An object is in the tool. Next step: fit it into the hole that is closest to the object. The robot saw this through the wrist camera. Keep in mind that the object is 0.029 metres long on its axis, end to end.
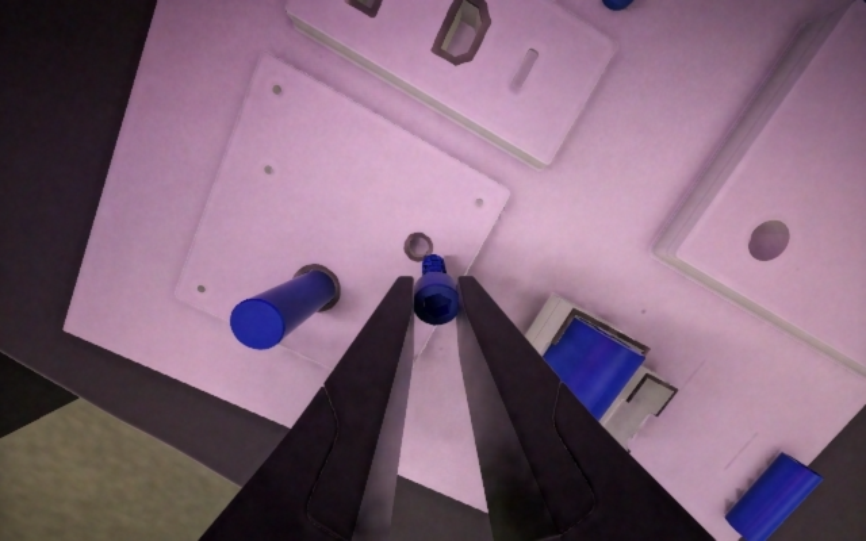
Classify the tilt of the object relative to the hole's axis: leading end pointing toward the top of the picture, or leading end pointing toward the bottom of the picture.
Up
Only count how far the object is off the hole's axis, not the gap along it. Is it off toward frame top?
No
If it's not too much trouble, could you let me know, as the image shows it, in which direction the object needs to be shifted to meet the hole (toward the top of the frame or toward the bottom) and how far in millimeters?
Toward the top of the frame, 4 mm
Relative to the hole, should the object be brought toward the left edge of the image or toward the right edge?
It should be brought toward the left edge.
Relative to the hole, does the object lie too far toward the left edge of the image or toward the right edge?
It lies too far toward the right edge.
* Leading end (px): (433, 264)
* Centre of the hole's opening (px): (418, 247)
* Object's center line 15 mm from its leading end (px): (434, 283)
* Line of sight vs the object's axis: 22.7 degrees
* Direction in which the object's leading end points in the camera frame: [-0.02, -0.41, 0.91]
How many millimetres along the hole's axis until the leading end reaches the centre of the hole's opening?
Can't tell exactly from nearly end-on: probably 12 to 25 mm. A side view would help.
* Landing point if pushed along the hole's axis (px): (432, 256)
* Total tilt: 12.9 degrees
